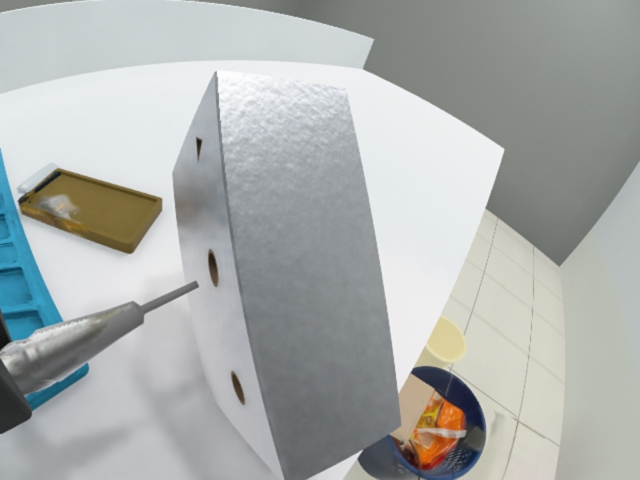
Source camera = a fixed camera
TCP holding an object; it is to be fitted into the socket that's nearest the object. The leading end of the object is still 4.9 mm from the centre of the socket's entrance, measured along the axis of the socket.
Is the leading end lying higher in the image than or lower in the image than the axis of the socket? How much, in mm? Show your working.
Leading end at (197, 283), socket at (212, 268)
Gap along the axis ≈ 4.9 mm
Pushed straight in, it lands at (214, 280)
Its miss has a component of 13.0 px down in the image
Scale that way ≈ 3.68 px/mm
Offset = 13.0 / 3.68 = 3.5 mm
So: Lower, 3.5 mm

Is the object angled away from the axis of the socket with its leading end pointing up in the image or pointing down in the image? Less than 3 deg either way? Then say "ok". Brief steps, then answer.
Leading end at (197, 283)
50 mm back along its center line: (35, 361)
If it were straight, that would be at (21, 310)
The difference has a component of 52.0 px down in the image
At about 4.03 px/mm, that's 52.0 / 4.03 = 12.9 mm
Its tail end leans asin(12.9 / 50) = 15° that way, so its leading end points up in the image
So: Up
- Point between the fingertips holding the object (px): (7, 392)
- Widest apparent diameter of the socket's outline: 32 px
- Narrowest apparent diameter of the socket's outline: 7 px
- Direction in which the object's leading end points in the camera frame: [0.74, -0.36, 0.57]
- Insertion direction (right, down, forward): [0.83, -0.12, 0.55]
